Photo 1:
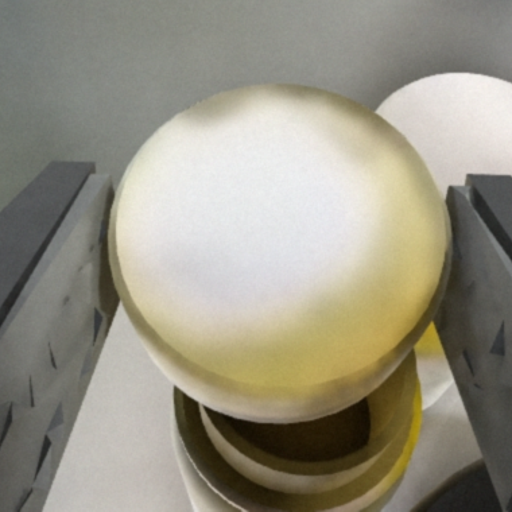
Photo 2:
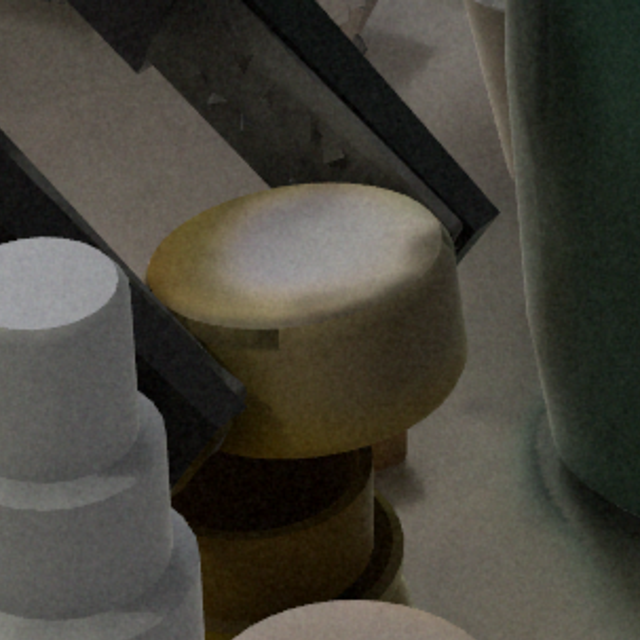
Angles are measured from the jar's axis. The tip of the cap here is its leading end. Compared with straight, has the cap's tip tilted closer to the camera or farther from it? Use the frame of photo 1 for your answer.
Farther from the camera.
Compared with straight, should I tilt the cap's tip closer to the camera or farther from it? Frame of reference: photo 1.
Closer to the camera.
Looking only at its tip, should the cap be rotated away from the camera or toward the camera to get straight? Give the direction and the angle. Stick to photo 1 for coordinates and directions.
Toward the camera, 8°
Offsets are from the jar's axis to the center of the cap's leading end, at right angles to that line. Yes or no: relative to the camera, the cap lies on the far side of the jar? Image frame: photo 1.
Yes
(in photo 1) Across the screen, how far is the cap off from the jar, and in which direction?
5 mm to the left
